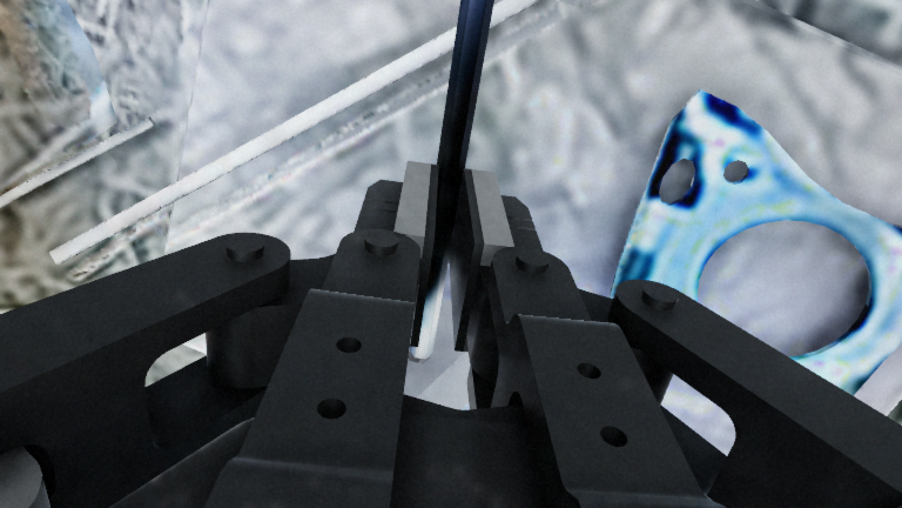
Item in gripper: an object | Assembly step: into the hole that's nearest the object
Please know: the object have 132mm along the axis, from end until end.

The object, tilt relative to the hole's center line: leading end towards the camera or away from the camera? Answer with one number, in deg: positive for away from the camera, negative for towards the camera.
5
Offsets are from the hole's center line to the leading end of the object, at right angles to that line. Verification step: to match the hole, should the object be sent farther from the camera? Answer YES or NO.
YES
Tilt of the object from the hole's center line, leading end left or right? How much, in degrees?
Right, 9°
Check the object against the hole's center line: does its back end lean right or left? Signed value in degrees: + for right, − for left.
-9
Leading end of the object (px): (420, 351)
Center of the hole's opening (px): (416, 354)
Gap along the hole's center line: 5.6 mm
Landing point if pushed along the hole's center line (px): (414, 367)
